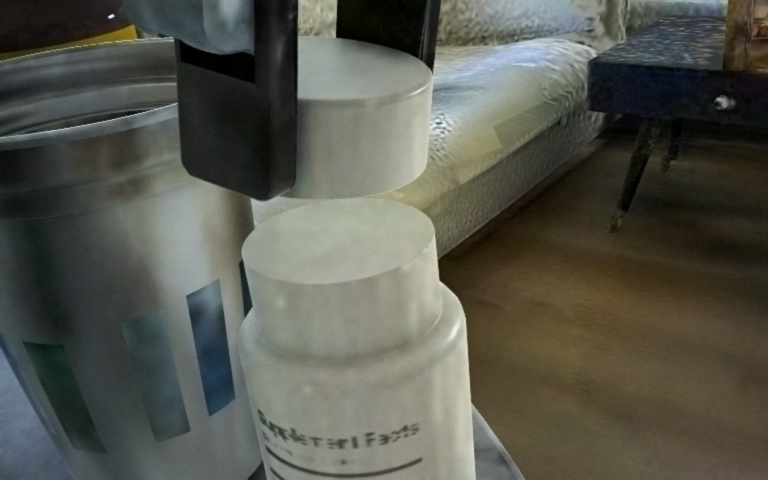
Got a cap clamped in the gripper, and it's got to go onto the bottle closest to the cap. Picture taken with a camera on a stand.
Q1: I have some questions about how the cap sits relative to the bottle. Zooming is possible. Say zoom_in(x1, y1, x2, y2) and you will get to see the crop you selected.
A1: zoom_in(110, 0, 550, 440)
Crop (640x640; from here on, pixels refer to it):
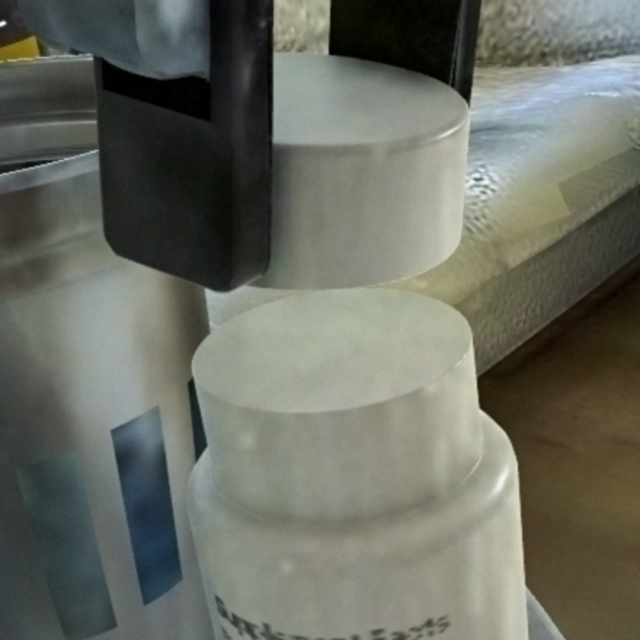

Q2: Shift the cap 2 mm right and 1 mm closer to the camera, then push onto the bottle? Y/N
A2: No. Swing the cap's tail end 9° left and 3° farther from the camera, pivoting on its lower end. Then make that move, and slide it straight on.

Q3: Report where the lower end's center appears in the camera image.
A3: (297, 223)

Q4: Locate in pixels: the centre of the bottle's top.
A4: (331, 343)

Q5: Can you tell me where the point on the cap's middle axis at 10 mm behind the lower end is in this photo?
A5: (298, 155)

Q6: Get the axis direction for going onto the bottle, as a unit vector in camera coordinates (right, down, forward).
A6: [0.09, 0.89, 0.44]

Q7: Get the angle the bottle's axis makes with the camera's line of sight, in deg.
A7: 65

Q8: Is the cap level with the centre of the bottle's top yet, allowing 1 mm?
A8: no

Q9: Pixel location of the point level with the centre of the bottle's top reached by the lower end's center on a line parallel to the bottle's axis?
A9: (314, 343)
